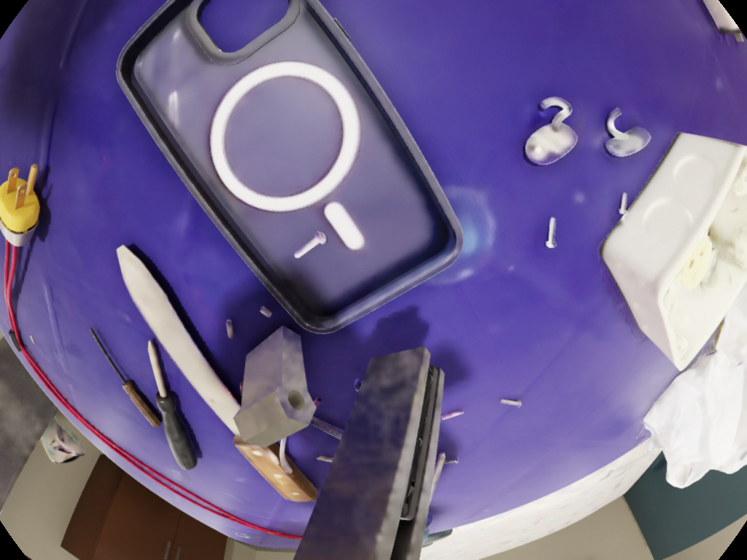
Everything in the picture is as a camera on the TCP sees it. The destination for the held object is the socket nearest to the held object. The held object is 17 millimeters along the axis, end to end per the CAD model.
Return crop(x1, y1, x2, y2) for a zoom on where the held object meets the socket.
crop(260, 330, 390, 460)
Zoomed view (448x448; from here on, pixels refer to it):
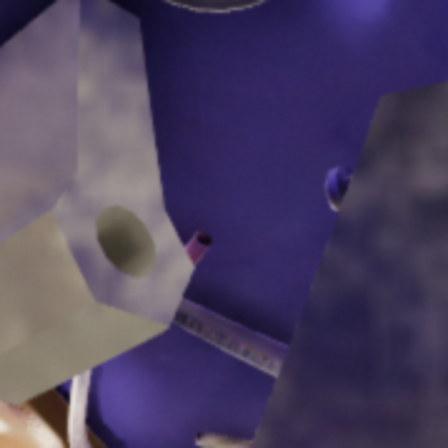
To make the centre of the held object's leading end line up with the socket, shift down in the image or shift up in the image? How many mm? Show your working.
Leading end at (334, 194), socket at (126, 241)
Gap along the axis ≈ 25.8 mm
Pushed straight in, it lands at (162, 293)
Its miss has a component of 63.7 px down in the image
Scale that way ≈ 8.87 px/mm
Offset = 63.7 / 8.87 = 7.2 mm
Answer: up, 7.2 mm
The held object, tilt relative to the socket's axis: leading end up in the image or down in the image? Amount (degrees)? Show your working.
Leading end at (334, 194)
10 mm back along its center line: (418, 163)
If it were straight, that would be at (411, 147)
The difference has a component of 17.3 px down in the image
At about 10.17 px/mm, that's 17.3 / 10.17 = 1.7 mm
Its back end leans asin(1.7 / 10) = 10° that way, so its leading end points up in the image
Answer: up, 10°
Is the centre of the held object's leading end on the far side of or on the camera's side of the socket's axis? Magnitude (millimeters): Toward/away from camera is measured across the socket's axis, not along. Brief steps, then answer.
Leading end at (334, 194), socket at (126, 241)
Gap along the axis ≈ 25.8 mm
Pushed straight in, it lands at (162, 293)
Its miss has a component of 3.1 px away from the camera
Scale that way ≈ 5.46 px/mm
Offset = 3.1 / 5.46 = 0.6 mm
Answer: far side, 0.6 mm
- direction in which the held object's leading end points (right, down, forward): [-0.84, 0.44, 0.31]
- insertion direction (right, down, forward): [-0.77, 0.59, 0.25]
